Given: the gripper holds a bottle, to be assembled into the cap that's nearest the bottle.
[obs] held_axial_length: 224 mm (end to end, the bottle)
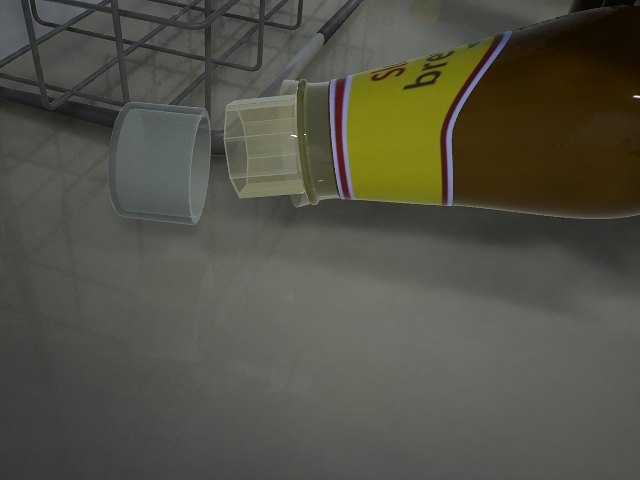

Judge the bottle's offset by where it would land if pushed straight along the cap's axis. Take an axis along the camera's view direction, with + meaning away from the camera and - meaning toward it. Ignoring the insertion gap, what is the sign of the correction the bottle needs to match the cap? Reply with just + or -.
+
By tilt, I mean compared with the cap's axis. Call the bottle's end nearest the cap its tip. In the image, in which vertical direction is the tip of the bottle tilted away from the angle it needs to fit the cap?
Down
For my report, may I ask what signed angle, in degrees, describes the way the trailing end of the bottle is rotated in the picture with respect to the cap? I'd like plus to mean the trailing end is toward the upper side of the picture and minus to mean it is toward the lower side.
+10.8°
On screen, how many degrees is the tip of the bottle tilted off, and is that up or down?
10.8°, down
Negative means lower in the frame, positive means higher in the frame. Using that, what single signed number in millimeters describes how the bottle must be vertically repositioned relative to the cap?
-5.9 mm
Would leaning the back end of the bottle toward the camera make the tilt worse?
Yes
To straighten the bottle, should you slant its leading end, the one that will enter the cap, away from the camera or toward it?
toward
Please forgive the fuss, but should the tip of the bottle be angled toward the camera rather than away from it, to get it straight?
Yes
